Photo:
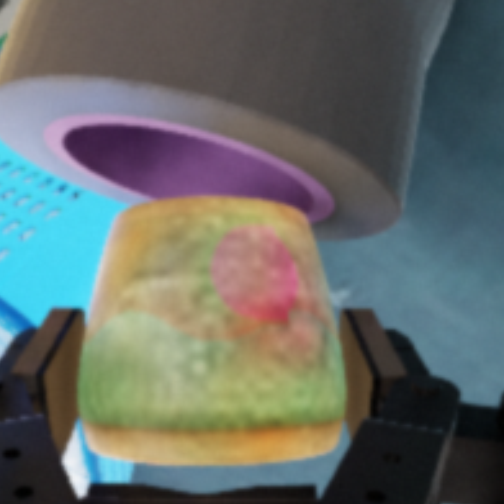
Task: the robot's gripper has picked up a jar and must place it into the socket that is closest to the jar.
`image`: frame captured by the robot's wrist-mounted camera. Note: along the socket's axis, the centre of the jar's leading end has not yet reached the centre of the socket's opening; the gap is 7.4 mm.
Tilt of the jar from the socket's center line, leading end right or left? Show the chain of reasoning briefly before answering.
Leading end at (210,217)
50 mm back along its center line: (212,436)
If it were straight, that would be at (157,429)
The difference has a component of 54.6 px right
At about 4.46 px/mm, that's 54.6 / 4.46 = 12.2 mm
Its back end leans asin(12.2 / 50) = 14° that way, so its leading end points left
So: left
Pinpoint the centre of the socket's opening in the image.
(186,177)
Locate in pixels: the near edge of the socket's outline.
(194,136)
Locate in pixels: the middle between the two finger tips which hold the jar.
(211,352)
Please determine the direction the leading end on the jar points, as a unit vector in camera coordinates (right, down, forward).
[-0.01, -0.98, 0.18]
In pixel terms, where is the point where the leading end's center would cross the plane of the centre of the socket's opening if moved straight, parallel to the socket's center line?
(218,187)
